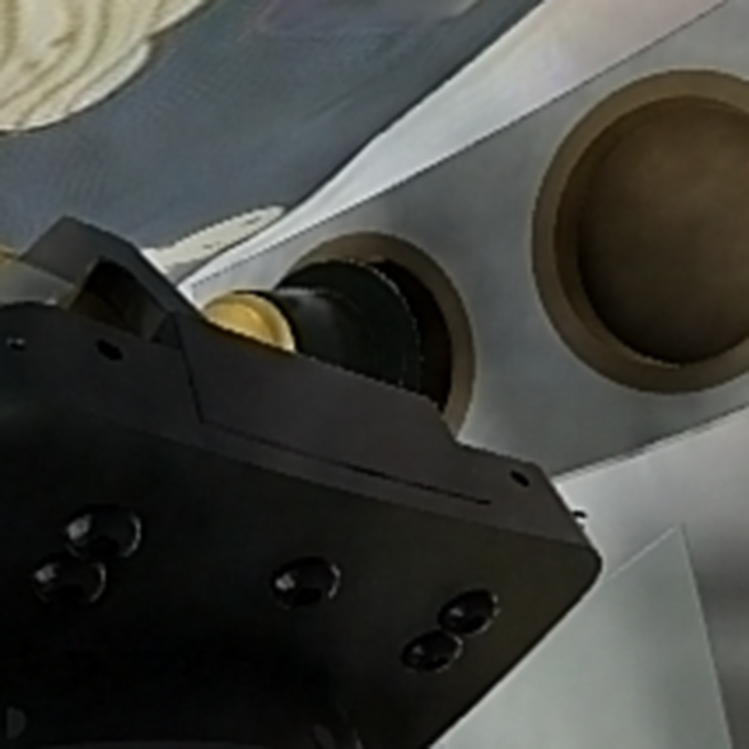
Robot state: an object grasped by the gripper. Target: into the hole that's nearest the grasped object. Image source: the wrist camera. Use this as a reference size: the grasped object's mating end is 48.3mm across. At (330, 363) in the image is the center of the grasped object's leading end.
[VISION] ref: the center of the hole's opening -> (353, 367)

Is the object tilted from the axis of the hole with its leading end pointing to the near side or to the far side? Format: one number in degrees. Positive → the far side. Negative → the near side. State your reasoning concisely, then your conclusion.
If it were straight, the object would be seen about 38° from end-on
It's seen about 36° from end-on
Its back end leans 38 - 36 = 2° to the near side, so its leading end points to the far side
Answer: 2

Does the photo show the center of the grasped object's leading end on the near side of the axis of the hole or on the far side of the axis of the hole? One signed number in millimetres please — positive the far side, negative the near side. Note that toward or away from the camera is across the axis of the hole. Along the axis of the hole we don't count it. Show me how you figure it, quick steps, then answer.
Leading end at (330, 363), hole at (353, 367)
Gap along the axis ≈ 3.4 mm
Pushed straight in, it lands at (339, 364)
Its miss has a component of 14.7 px to the far side
Scale that way ≈ 3.53 px/mm
Offset = 14.7 / 3.53 = 4.2 mm
Answer: 4.2
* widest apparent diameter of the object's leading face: 210 px
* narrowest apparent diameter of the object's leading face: 173 px
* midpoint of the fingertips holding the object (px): (50, 307)
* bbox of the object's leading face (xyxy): [248, 259, 422, 468]
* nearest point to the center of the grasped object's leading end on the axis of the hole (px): (344, 367)
